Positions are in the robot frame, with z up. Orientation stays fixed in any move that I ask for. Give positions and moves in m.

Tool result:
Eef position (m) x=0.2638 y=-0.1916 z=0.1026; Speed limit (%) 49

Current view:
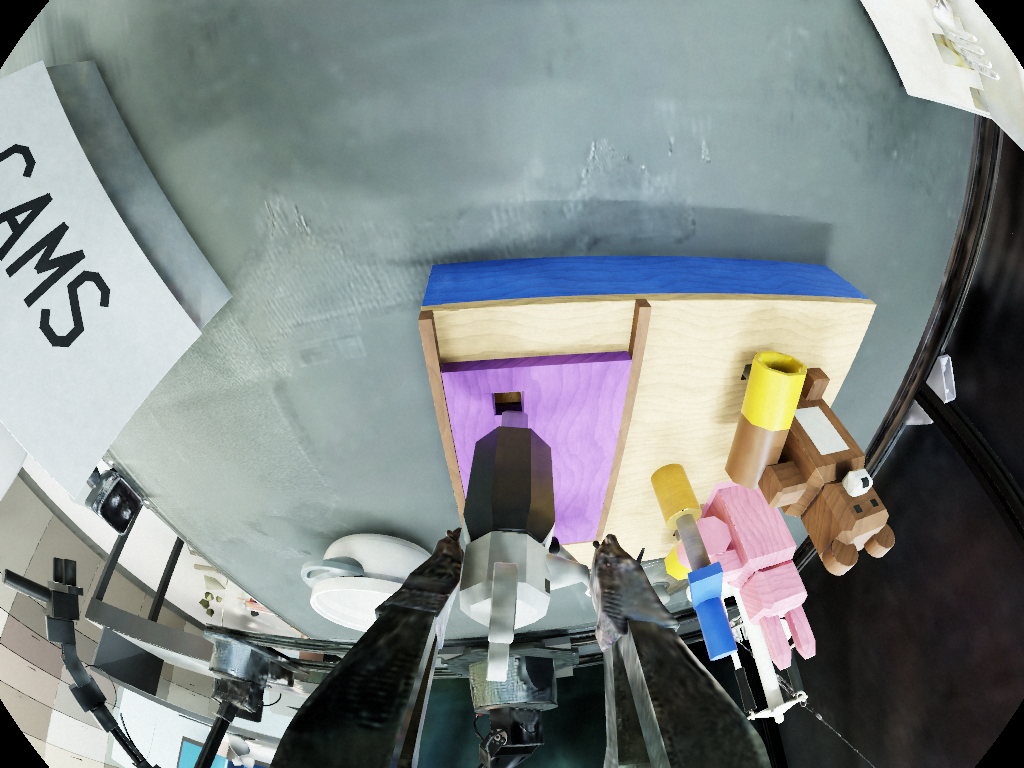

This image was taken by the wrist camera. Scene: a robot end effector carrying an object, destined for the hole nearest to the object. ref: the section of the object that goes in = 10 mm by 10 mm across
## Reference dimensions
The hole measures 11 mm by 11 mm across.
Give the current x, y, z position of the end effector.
x=0.2638 y=-0.1916 z=0.1026

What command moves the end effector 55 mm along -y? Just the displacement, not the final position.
x=0.0000 y=-0.0550 z=0.0000
